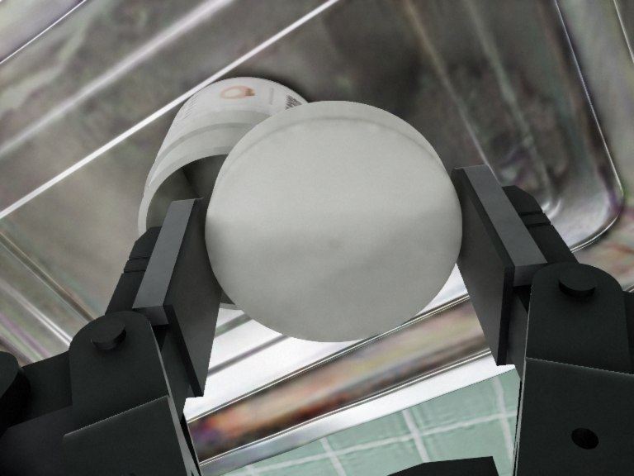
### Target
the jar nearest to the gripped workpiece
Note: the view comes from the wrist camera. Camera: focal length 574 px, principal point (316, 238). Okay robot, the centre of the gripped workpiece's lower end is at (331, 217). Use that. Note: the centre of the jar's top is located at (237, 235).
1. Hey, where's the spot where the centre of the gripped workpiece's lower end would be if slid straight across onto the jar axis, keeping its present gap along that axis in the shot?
(235, 247)
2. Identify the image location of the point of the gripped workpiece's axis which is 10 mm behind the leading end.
(333, 240)
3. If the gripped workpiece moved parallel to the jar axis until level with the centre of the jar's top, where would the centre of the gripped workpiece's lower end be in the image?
(331, 207)
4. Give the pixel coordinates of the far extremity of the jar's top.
(237, 310)
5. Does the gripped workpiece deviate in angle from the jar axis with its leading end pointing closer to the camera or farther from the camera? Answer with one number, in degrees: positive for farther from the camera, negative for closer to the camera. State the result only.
3
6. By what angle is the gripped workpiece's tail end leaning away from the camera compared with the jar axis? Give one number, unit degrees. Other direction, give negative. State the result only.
-3
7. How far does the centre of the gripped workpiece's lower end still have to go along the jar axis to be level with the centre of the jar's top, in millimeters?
4.7 mm
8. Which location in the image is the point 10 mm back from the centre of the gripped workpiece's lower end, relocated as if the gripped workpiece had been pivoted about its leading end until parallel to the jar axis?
(334, 243)
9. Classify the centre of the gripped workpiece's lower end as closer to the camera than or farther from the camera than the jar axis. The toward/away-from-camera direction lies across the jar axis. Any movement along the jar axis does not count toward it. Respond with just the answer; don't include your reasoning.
Closer
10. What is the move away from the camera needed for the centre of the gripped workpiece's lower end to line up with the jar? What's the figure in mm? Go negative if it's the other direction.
9.1
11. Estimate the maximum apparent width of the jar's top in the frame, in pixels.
197
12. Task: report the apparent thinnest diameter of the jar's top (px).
162
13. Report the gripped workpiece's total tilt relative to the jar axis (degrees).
4
